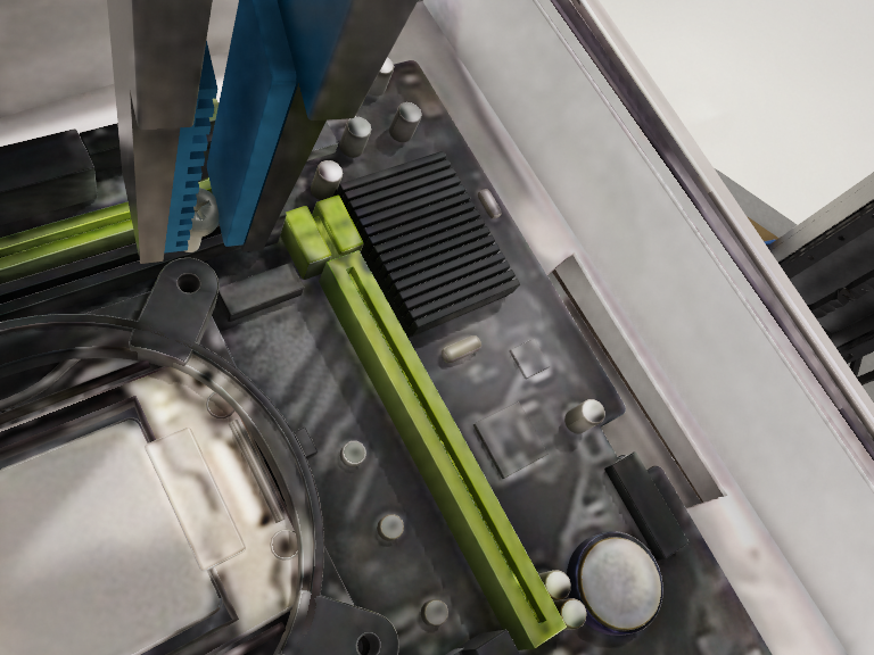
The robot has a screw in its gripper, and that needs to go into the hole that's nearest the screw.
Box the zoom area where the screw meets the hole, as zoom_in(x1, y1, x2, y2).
zoom_in(130, 180, 310, 360)
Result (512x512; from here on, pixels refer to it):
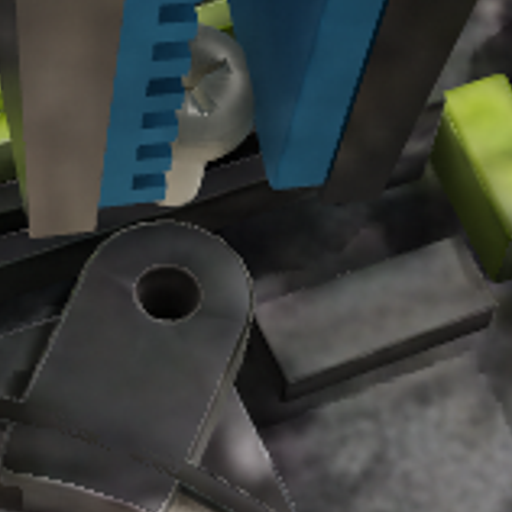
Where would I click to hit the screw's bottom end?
(168, 180)
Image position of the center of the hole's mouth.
(168, 293)
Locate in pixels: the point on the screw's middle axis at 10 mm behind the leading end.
(181, 115)
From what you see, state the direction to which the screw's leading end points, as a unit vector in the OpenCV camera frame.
[-0.34, 0.31, 0.89]
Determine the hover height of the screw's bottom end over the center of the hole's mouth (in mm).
19
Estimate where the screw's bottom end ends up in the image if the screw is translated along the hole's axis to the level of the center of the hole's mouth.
(155, 302)
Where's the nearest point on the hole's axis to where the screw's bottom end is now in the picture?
(182, 171)
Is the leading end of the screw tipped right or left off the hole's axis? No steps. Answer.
left
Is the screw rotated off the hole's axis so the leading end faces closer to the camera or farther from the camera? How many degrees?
4 degrees farther
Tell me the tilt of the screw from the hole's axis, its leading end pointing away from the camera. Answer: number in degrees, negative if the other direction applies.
4
